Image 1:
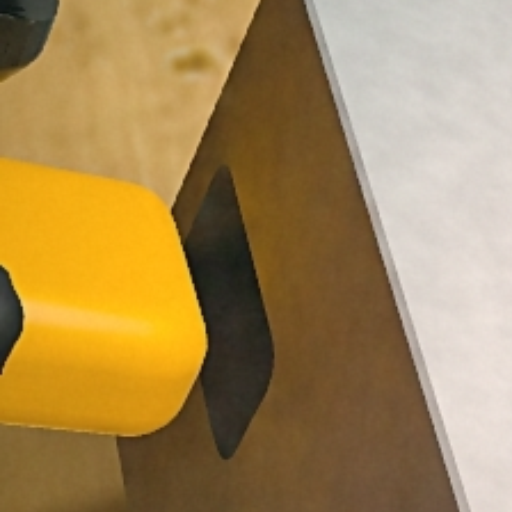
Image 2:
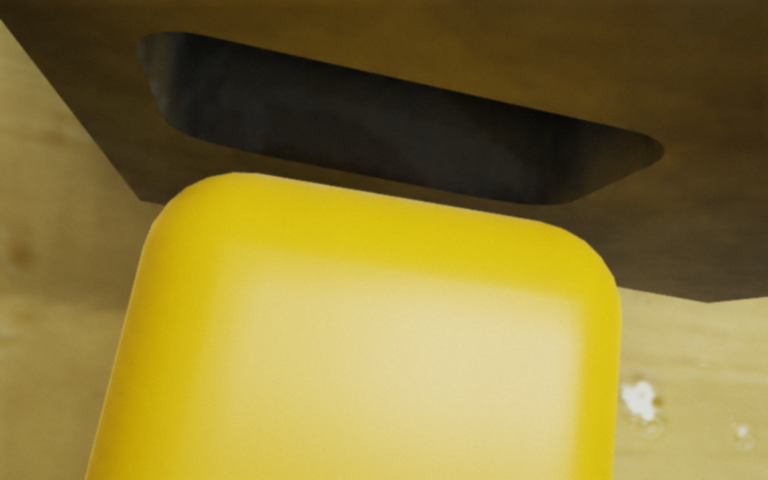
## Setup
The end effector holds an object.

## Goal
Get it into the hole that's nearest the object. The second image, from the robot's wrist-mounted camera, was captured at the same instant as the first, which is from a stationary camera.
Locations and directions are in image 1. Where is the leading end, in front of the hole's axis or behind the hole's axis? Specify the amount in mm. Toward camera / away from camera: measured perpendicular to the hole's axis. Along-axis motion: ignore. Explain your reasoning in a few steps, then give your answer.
Image 1: leading end at (178, 314), hole at (223, 311)
Image 2: leading end at (393, 214), hole at (393, 140)
Let g be the gap along the axis, d the offset away from image 1's camera, and s the offset downward in image 1
s ≈ 0.8 mm
In image 1 it looks 4.8 mm out along the axis: 0.94 g + 0.33 d = 4.8
In image 2 it looks 0.8 mm across the axis (right is positive): -0.79 d + 0.62 s = 0.8
Solving: g = 5.2 mm, d = -0.4 mm
So: 0.4 mm in front
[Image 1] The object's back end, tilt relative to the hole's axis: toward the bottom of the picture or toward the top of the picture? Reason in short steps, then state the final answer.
Leading end at (178, 314)
10 mm back along its center line: (89, 300)
If it were straight, that would be at (88, 305)
The difference has a component of 4.6 px toward the top of the picture
At about 9.08 px/mm, that's 4.6 / 9.08 = 0.5 mm
Its back end leans asin(0.5 / 10) = 3° that way, so its leading end points toward the bottom of the picture
So: up
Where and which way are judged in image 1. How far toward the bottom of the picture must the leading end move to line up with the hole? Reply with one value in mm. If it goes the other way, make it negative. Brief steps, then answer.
Leading end at (178, 314), hole at (223, 311)
Gap along the axis ≈ 5.2 mm
Pushed straight in, it lands at (223, 318)
Its miss has a component of 6.8 px toward the bottom of the picture
Scale that way ≈ 8.65 px/mm
Offset = 6.8 / 8.65 = 0.8 mm
So: -0.8
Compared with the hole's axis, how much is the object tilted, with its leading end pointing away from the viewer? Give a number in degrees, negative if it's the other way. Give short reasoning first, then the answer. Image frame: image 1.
Leading end at (178, 314)
10 mm back along its center line: (89, 300)
If it were straight, that would be at (88, 305)
The difference has a component of 0.8 px toward the viewer
At about 2.59 px/mm, that's 0.8 / 2.59 = 0.3 mm
Its back end leans asin(0.3 / 10) = 2° that way, so its leading end points away from the viewer
So: 2
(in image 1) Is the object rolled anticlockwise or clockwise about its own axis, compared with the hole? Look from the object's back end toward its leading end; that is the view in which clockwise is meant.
anticlockwise
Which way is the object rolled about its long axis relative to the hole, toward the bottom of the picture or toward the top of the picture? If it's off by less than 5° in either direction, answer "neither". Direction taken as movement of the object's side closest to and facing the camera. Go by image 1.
up
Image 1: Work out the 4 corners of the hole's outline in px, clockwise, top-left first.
(225, 149), (279, 367), (221, 478), (175, 263)
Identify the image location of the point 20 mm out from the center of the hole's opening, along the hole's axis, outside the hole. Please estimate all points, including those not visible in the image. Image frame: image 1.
(42, 293)
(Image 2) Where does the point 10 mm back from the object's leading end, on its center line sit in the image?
(371, 357)
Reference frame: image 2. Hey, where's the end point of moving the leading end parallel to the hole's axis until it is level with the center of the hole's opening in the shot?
(403, 143)
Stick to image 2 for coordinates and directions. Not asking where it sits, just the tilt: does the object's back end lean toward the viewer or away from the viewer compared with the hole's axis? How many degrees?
3° toward
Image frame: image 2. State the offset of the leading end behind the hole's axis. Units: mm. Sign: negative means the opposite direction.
0.4
